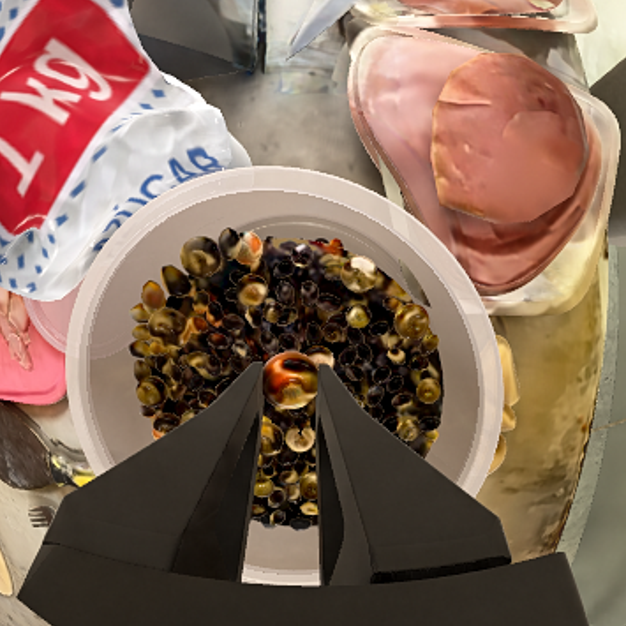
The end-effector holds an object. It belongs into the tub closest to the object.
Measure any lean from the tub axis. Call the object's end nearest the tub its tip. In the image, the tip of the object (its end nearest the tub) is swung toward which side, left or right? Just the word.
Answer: left
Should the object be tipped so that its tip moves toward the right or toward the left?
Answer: Its tip should move toward the right.
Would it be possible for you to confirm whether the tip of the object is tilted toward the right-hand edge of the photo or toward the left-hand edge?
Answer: It is tilted toward the left-hand edge.
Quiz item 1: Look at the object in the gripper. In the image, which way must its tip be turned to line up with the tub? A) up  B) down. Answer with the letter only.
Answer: B
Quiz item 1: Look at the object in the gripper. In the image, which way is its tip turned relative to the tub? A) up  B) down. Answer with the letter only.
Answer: A
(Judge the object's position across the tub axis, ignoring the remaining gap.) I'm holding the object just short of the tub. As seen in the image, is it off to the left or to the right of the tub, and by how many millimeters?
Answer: To the right, 17 mm
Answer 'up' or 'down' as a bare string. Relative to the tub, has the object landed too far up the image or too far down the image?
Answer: up
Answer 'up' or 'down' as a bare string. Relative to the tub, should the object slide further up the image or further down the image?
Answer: down
